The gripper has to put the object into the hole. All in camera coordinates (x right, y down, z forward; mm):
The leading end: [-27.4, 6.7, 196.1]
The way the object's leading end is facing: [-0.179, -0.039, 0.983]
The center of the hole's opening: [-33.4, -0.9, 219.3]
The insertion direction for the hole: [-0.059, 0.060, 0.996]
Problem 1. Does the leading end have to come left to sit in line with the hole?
yes
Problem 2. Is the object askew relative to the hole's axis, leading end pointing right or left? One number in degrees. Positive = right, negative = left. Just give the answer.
-7
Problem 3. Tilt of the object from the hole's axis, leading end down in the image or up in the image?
up
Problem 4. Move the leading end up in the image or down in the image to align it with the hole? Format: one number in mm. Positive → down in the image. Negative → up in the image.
-9.0
